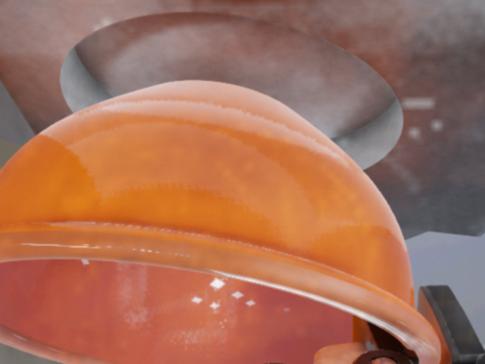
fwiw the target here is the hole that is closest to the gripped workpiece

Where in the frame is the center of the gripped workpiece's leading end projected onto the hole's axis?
[230, 125]
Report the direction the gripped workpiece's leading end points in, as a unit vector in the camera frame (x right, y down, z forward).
[0.13, -0.93, 0.35]
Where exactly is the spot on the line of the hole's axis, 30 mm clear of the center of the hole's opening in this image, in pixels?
[214, 237]
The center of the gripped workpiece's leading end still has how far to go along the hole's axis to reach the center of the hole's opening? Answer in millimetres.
2 mm
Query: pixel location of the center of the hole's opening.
[231, 118]
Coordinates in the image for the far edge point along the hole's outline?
[221, 183]
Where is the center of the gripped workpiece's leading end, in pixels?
[219, 137]
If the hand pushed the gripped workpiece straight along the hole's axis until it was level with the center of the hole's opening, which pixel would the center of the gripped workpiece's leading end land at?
[220, 130]
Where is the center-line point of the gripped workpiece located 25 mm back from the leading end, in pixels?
[203, 229]
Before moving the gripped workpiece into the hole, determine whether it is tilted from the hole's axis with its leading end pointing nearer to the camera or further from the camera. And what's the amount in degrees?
4 degrees further
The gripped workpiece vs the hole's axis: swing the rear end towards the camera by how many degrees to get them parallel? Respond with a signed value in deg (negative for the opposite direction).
-4
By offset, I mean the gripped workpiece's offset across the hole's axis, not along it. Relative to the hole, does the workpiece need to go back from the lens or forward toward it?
Forward toward the lens, 7 mm.
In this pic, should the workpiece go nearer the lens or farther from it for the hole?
Nearer
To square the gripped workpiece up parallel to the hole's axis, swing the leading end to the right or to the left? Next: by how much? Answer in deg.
1 degree left
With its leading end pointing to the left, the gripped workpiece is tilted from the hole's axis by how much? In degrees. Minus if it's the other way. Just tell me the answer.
-1
